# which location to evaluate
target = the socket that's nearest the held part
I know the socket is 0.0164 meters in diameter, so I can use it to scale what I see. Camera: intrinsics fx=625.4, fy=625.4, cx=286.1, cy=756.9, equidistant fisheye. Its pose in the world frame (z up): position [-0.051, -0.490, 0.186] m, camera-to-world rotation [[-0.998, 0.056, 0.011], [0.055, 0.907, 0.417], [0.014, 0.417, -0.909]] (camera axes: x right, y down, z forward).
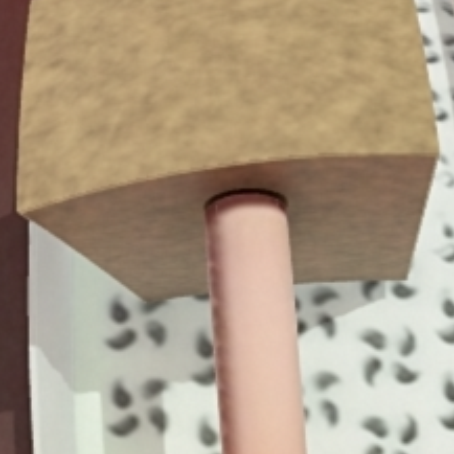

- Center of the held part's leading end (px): [245, 212]
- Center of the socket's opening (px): [245, 205]
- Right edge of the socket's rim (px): [288, 203]
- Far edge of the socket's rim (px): [246, 221]
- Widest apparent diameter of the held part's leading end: 82 px
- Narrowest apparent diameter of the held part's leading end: 35 px
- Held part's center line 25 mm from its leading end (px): [253, 323]
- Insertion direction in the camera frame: [-0.06, -0.91, -0.42]
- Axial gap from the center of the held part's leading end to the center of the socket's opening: 2.9 mm
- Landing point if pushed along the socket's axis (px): [244, 200]
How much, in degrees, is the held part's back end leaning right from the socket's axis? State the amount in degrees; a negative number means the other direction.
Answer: 0.9
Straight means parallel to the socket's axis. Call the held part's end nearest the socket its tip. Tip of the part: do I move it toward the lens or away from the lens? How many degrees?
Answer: Toward the lens, 3.7°
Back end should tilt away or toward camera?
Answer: away
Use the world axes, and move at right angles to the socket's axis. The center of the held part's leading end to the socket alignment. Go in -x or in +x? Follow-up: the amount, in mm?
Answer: 0.2 mm -x
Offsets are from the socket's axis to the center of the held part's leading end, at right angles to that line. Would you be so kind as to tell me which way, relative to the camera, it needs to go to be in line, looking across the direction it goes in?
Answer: Away from the camera
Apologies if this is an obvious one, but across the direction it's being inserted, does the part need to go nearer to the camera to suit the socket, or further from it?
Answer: further
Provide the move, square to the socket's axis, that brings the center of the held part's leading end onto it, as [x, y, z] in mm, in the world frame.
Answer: [-0.2, 0.0, -2.6]
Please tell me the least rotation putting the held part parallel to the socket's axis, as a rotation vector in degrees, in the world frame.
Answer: [-4, 0, -1]
